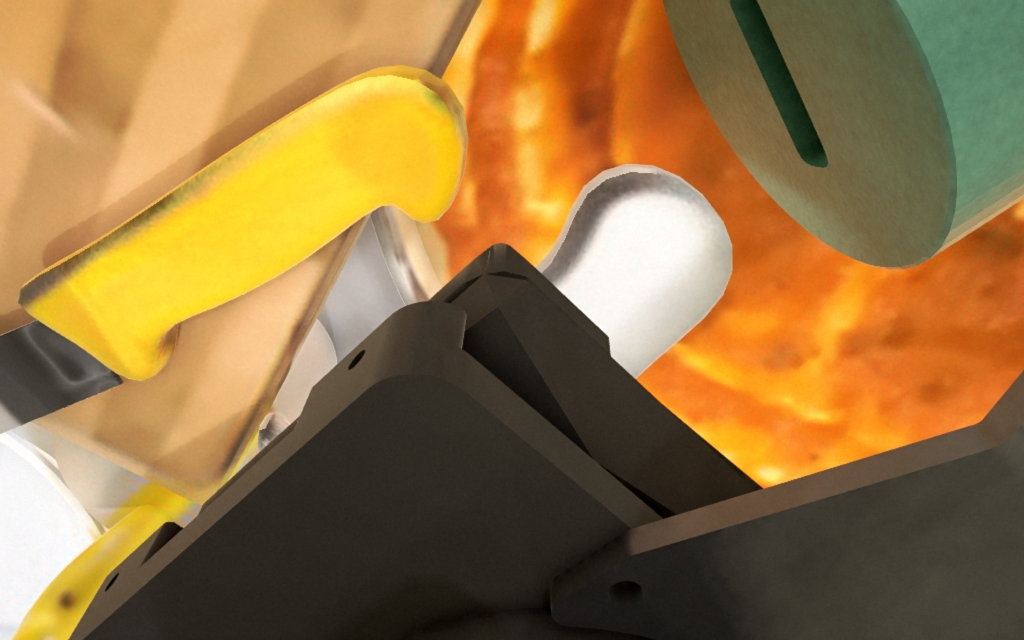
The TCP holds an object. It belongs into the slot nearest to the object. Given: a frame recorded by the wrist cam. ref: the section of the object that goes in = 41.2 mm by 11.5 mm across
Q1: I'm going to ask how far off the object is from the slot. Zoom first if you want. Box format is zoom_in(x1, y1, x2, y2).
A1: zoom_in(480, 0, 930, 450)
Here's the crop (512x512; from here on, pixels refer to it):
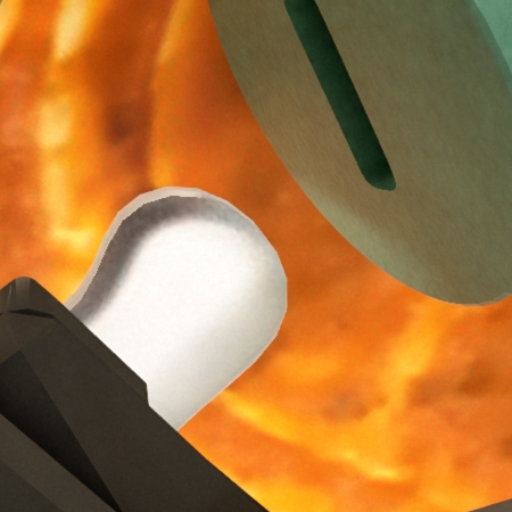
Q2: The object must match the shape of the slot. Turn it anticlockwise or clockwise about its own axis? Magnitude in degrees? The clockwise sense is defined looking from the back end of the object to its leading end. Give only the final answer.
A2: clockwise, 1 degree
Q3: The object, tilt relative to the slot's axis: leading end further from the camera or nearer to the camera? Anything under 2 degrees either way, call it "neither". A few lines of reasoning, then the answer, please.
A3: If it were straight, the object would be seen about 74° from end-on
It's seen about 89° from end-on
Its back end leans 89 - 74 = 15° further from the camera, so its leading end points nearer to the camera
So: nearer
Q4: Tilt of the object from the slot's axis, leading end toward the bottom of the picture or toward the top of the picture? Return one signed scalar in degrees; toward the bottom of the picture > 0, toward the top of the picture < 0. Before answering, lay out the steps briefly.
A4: Leading end at [260, 230]
20 mm back along its center line: [178, 297]
If it were straight, that would be at [172, 287]
The difference has a component of 12.4 px toward the bottom of the picture
At about 5.15 px/mm, that's 12.4 / 5.15 = 2.4 mm
Its back end leans asin(2.4 / 20) = 7° that way, so its leading end points toward the top of the picture
So: -7
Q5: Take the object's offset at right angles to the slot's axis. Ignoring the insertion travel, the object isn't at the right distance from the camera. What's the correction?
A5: Bring it closer to the camera.
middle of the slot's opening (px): [340, 94]
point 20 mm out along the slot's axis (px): [251, 152]
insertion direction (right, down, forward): [0.84, -0.54, -0.01]
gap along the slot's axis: 25.9 mm
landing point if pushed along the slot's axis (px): [375, 156]
